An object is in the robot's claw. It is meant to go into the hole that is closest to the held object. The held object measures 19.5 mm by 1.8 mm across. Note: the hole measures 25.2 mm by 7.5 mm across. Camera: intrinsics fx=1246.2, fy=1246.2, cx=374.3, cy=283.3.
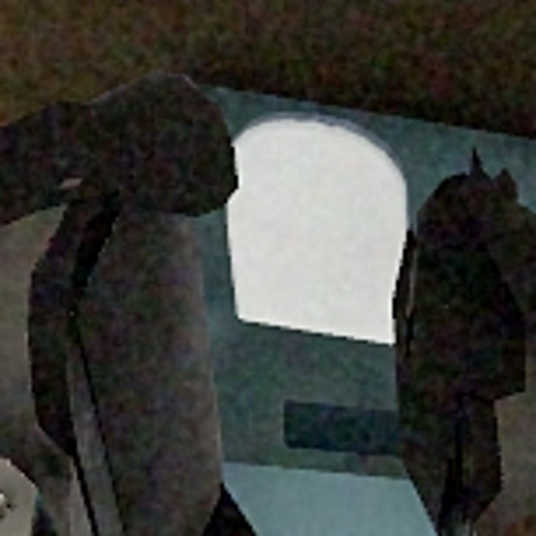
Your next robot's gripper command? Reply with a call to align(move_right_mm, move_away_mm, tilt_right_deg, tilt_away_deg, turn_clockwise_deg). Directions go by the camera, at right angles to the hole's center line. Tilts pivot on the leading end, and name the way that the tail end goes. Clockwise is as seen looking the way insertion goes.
align(11.3, 7.7, 10, 13, -12)

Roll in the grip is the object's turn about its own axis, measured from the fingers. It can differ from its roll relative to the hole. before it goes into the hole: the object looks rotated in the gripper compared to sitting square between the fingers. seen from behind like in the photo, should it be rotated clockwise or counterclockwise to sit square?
counterclockwise

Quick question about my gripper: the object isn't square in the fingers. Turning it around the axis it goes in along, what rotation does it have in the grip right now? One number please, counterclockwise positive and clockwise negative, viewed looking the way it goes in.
-11°

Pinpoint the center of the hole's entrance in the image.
[375, 432]

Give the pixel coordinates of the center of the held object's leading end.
[320, 327]

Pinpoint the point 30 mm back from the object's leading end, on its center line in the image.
[316, 166]

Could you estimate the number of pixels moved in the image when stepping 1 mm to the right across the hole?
7.4

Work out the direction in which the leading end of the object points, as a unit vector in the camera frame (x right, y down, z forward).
[-0.02, 0.54, 0.84]

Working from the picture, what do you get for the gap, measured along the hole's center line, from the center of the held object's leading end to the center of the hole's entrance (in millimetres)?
24 mm

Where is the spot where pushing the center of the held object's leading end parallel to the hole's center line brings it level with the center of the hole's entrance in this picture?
[278, 443]

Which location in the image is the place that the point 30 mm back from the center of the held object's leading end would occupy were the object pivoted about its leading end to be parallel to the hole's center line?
[389, 139]

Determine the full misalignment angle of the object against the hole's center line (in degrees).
16°
